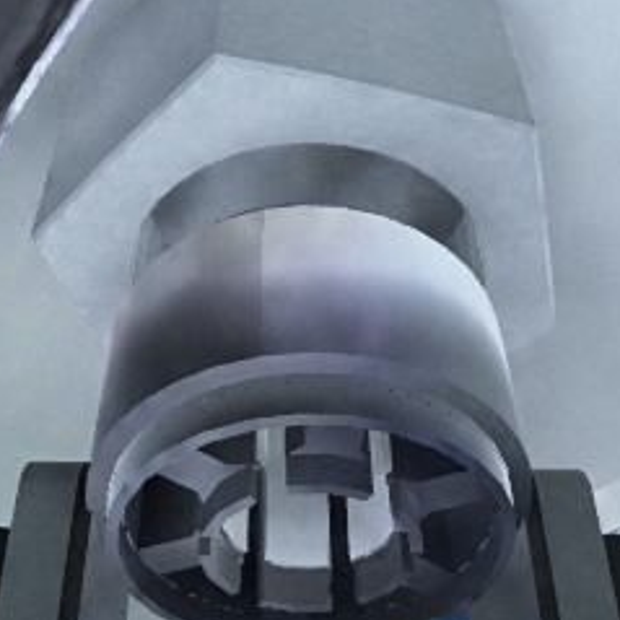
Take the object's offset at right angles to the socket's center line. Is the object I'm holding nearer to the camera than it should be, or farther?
It's nearer than it should be.

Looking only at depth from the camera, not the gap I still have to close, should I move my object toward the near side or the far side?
Toward the far side.

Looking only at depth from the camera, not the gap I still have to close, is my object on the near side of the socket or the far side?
It's on the near side.

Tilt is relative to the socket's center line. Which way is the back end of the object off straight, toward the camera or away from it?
Toward the camera, by 8°.
